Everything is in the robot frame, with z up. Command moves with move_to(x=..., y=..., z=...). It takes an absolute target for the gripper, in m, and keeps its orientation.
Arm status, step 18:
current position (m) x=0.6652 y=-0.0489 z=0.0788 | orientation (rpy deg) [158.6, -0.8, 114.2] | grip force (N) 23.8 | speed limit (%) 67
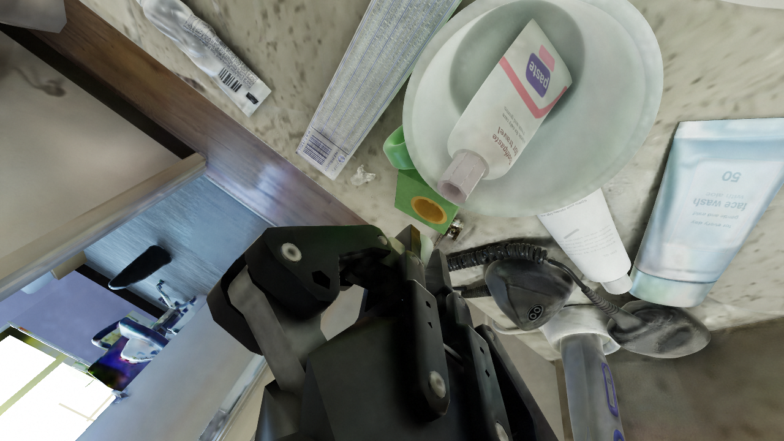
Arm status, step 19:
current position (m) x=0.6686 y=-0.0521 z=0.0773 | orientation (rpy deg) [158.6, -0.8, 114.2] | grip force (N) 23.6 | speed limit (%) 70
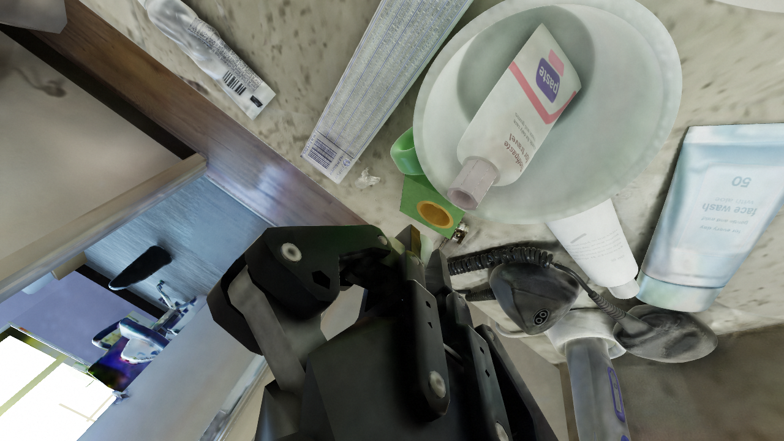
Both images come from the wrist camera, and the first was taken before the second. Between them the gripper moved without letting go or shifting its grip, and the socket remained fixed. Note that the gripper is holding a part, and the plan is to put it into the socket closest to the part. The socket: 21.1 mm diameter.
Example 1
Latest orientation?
[158.6, -0.8, 114.2]
